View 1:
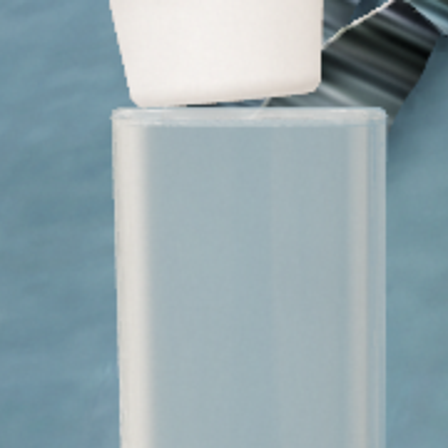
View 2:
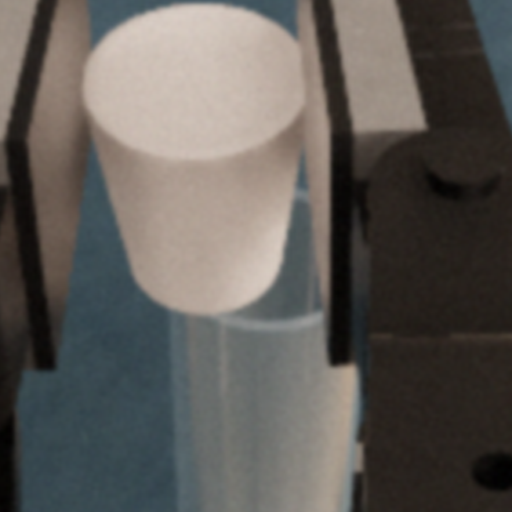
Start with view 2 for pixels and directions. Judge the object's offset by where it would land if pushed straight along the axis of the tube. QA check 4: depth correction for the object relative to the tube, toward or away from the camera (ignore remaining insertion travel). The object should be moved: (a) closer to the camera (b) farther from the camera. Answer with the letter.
b
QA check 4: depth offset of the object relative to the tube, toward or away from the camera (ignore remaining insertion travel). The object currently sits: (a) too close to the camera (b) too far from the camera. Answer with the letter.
a
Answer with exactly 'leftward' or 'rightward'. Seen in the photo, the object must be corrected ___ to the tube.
rightward
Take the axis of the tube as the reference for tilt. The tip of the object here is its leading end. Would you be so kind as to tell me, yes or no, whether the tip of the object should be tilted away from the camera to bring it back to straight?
No
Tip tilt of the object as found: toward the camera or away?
As found, the tip is tilted 5° away from the camera.
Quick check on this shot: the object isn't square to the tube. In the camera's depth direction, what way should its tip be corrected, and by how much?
Toward the camera, 5°
